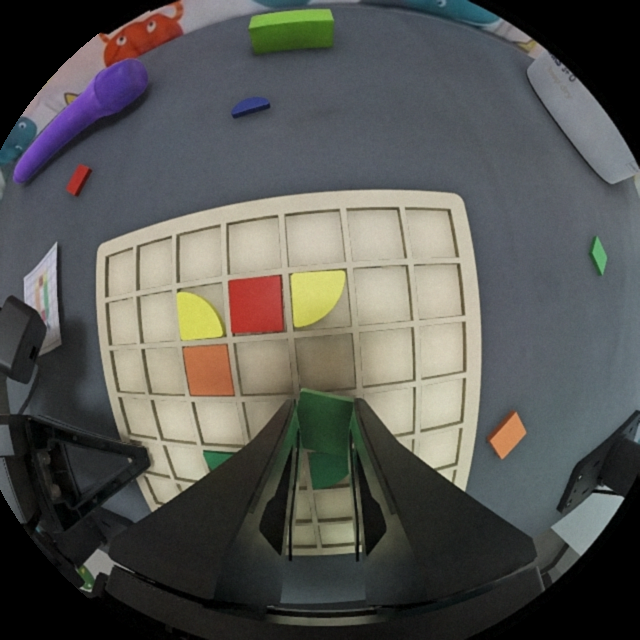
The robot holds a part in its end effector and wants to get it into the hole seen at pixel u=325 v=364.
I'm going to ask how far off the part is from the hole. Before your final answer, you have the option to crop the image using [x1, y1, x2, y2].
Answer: [200, 320, 430, 550]
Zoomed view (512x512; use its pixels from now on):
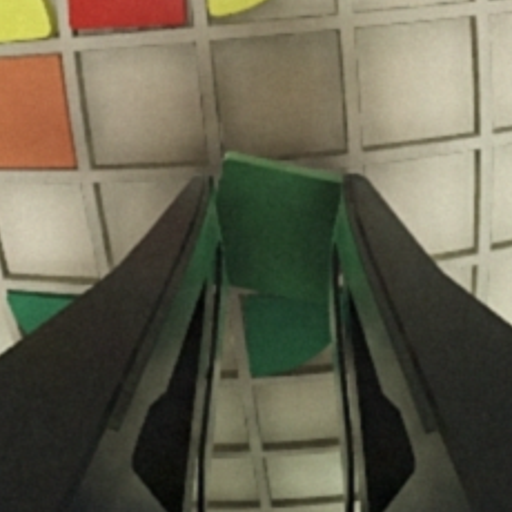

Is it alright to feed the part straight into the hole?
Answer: No. Twist the part 18° counterclockwise, as seen from its back end. Shift the part 0.0013 m right and 0.0211 m toward the camera. Then guide it straight in.

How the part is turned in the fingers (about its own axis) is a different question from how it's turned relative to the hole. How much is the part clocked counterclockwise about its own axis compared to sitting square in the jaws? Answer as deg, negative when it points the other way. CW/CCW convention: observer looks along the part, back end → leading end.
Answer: -14

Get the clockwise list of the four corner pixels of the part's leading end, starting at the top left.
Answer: (227, 149), (361, 178), (326, 292), (200, 266)

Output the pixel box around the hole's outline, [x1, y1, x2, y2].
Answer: [210, 29, 348, 164]

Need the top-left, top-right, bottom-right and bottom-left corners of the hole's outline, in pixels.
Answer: (210, 41), (339, 29), (348, 153), (223, 164)

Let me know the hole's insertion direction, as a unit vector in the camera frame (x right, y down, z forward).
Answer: [0.01, -0.04, 1.00]

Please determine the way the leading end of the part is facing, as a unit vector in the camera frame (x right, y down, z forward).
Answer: [0.02, -0.02, 1.00]

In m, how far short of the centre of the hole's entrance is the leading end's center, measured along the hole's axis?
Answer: Hard to tell when looking along the axis: probably 0.0120 to 0.0250 m. A look from the side would settle it.

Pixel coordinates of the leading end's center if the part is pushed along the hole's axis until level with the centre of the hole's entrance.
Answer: (278, 193)
